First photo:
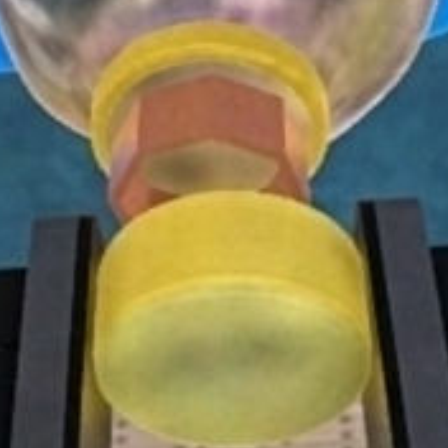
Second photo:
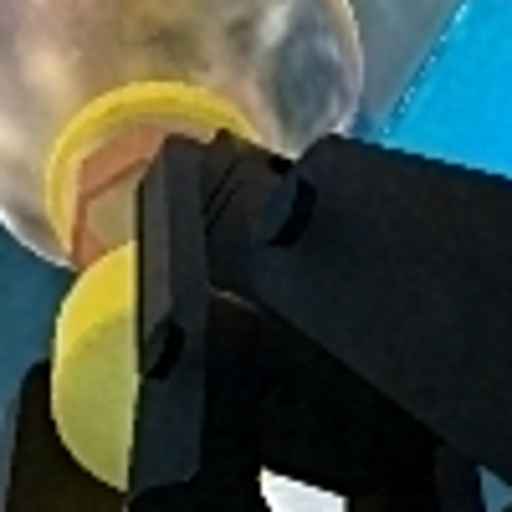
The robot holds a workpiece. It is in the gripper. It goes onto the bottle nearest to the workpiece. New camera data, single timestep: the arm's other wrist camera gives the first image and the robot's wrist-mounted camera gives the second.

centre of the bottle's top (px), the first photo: (209, 203)
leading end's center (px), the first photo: (231, 276)
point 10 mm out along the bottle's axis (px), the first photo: (209, 266)
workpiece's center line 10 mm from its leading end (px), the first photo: (232, 348)
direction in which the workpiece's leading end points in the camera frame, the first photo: [-0.03, -0.80, 0.60]
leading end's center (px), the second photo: (183, 335)
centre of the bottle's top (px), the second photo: (162, 242)
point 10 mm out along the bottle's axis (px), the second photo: (165, 285)
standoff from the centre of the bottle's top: 14.6 mm
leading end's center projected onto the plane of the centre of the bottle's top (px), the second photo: (177, 268)
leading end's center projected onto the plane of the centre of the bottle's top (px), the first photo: (230, 181)
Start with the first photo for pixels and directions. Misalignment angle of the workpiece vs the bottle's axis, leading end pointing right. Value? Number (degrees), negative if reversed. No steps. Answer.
0
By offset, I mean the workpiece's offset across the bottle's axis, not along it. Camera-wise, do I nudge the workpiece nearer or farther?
farther
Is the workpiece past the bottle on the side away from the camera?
No
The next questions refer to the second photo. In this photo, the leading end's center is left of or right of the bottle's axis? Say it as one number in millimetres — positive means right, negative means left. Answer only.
1.7
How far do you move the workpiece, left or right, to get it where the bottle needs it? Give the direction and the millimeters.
1.7 mm left
